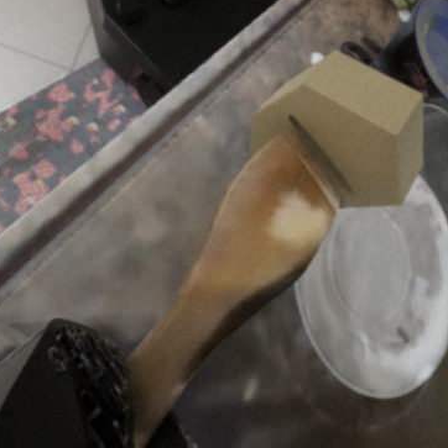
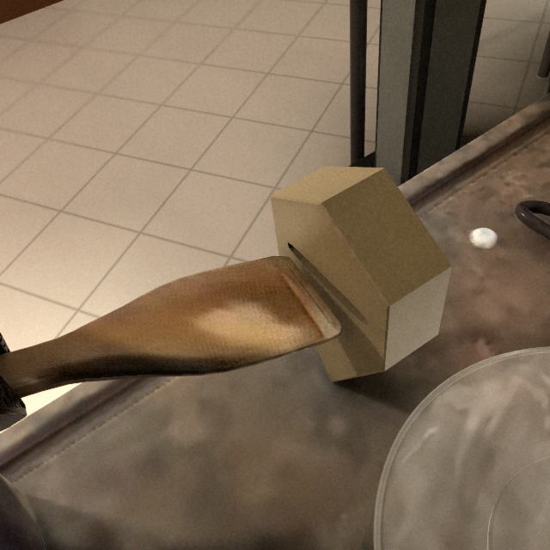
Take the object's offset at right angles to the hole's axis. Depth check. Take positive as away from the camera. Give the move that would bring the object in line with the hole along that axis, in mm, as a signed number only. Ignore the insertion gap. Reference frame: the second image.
-1.2

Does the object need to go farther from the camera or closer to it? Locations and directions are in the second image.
Closer to the camera, by 1.2 mm.

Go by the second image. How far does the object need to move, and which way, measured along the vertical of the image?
1.4 mm toward the top

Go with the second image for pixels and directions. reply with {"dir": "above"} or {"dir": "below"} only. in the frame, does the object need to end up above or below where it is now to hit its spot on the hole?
{"dir": "above"}

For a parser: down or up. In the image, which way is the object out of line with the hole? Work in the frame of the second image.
down

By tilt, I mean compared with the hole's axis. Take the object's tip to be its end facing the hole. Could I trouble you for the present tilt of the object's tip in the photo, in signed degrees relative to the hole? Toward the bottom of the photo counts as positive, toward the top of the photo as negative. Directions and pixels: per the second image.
+14°

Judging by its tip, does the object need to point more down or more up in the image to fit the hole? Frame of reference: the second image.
up

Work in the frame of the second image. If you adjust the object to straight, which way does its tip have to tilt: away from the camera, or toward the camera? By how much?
Toward the camera, 9 degrees
